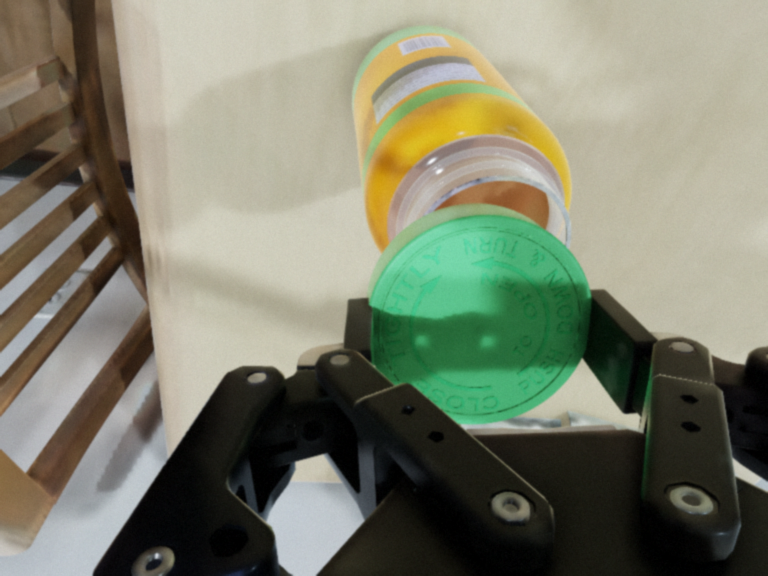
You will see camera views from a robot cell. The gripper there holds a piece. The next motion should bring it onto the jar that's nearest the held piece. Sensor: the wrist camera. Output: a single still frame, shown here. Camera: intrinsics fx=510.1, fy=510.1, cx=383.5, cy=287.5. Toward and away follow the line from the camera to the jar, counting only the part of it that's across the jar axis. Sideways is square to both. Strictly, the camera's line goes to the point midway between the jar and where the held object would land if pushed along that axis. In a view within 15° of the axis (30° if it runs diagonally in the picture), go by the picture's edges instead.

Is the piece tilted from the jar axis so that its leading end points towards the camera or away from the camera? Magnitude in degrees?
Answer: 19° away
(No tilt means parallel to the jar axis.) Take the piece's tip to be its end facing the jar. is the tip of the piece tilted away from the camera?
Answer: yes
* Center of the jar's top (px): [490, 252]
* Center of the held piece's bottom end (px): [469, 306]
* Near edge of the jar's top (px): [466, 183]
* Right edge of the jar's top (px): [571, 222]
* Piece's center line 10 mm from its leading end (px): [474, 317]
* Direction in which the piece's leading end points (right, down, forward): [-0.02, -0.32, 0.95]
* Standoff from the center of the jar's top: 25.4 mm
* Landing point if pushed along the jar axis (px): [455, 262]
